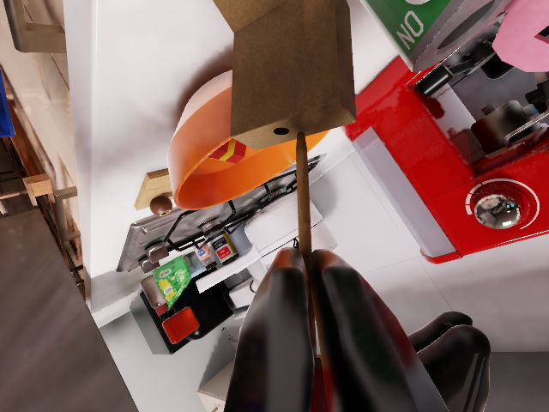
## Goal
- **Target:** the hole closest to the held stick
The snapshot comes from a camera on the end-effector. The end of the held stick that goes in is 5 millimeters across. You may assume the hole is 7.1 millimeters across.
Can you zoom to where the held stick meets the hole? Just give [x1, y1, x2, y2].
[250, 100, 350, 200]
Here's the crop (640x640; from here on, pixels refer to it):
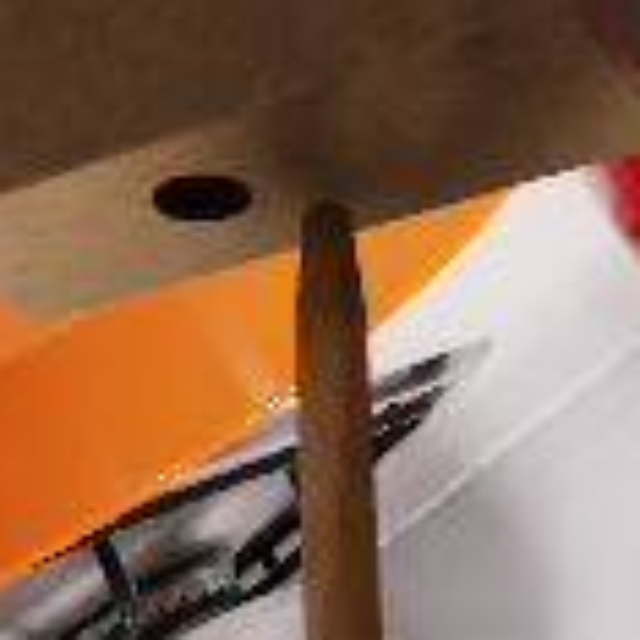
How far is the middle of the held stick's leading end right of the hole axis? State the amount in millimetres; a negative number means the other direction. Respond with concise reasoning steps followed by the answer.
Leading end at (326, 205), hole at (201, 198)
Gap along the axis ≈ 1.1 mm
Pushed straight in, it lands at (325, 190)
Its miss has a component of 124.3 px right
Scale that way ≈ 14.49 px/mm
Offset = 124.3 / 14.49 = 8.6 mm
Answer: +8.6
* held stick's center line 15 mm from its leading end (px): (334, 408)
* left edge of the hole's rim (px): (150, 200)
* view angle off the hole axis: 63 degrees
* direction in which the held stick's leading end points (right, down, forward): [-0.01, -0.96, 0.27]
